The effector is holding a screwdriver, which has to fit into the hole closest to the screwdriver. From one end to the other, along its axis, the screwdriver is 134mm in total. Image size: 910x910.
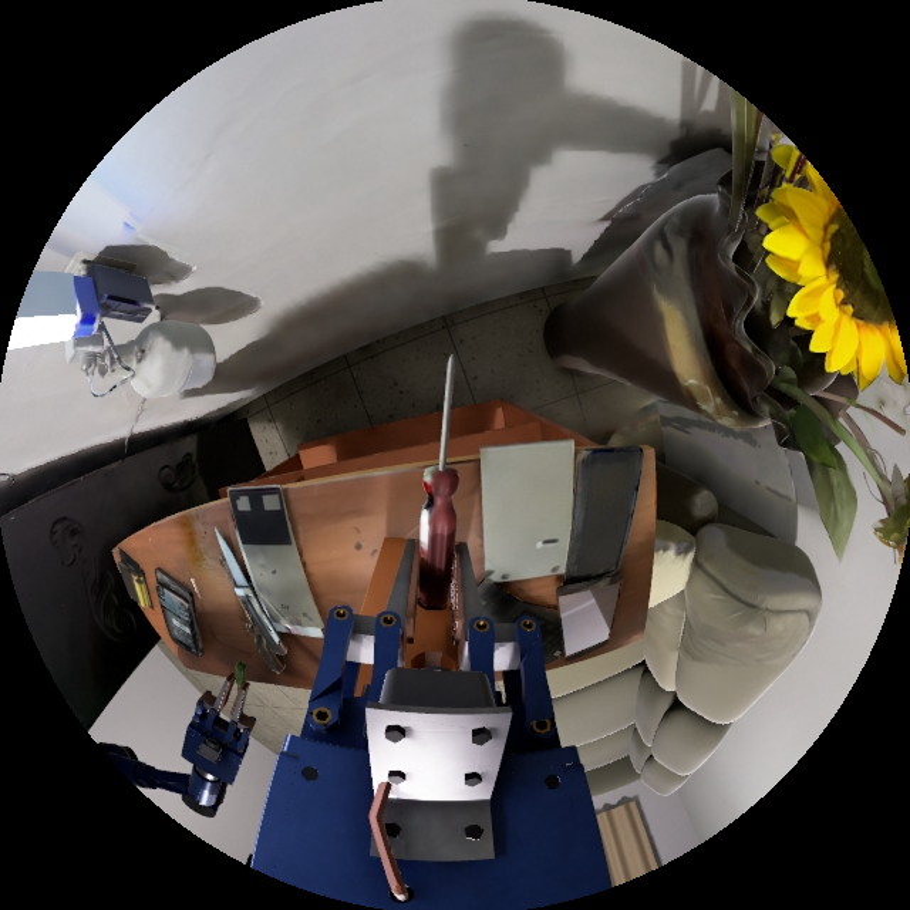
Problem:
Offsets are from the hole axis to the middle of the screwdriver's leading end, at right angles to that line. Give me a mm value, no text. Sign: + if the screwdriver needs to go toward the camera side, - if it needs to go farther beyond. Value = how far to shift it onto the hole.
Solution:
-4.1
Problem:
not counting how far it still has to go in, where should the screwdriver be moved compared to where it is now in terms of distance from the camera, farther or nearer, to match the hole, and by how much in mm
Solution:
farther, 4.1 mm
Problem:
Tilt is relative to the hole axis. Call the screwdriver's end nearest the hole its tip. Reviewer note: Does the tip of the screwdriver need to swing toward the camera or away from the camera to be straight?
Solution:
The tip needs to swing 6° toward the camera.
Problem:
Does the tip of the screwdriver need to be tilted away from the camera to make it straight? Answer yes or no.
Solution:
no
